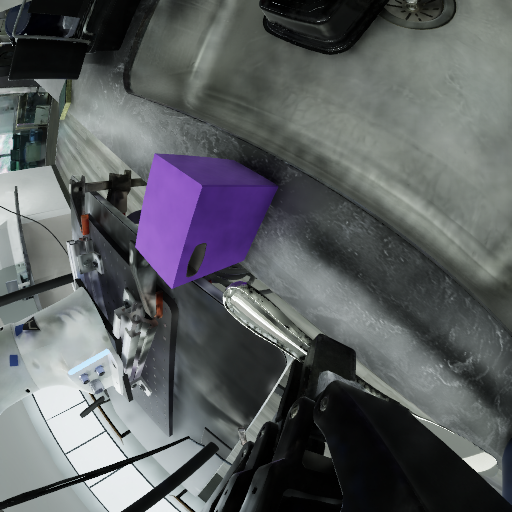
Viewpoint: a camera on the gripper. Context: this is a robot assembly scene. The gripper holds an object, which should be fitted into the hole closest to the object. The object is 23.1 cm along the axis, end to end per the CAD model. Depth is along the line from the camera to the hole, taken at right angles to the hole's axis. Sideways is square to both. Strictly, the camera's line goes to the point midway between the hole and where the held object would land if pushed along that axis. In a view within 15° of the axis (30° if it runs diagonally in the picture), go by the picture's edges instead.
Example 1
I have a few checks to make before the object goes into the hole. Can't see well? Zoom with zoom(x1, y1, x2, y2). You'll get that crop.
zoom(140, 200, 340, 400)
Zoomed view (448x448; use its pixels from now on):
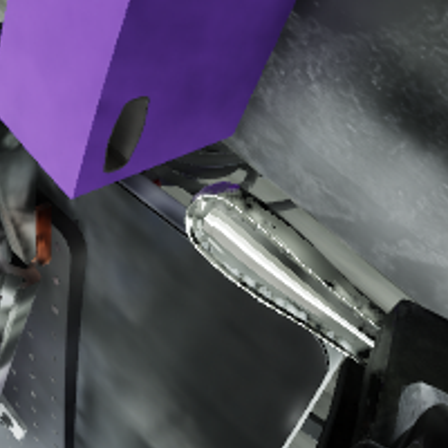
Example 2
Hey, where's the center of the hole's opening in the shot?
[125, 136]
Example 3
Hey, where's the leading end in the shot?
[194, 199]
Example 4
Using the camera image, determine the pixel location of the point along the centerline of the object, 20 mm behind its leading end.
[261, 253]
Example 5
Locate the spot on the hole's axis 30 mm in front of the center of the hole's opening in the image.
[209, 212]
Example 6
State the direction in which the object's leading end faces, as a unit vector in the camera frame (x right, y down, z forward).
[-0.77, -0.57, 0.29]
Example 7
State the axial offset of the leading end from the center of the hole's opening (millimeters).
25.3
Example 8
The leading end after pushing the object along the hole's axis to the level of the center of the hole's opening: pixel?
[125, 135]
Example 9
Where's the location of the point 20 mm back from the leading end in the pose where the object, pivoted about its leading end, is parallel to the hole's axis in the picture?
[257, 256]
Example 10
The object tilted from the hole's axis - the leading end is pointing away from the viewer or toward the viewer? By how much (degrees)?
3° toward
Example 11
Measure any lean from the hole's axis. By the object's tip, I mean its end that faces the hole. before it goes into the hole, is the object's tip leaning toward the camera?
yes
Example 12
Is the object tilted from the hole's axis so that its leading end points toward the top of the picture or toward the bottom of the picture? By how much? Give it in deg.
3° down
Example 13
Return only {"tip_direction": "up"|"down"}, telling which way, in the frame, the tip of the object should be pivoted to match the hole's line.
{"tip_direction": "up"}
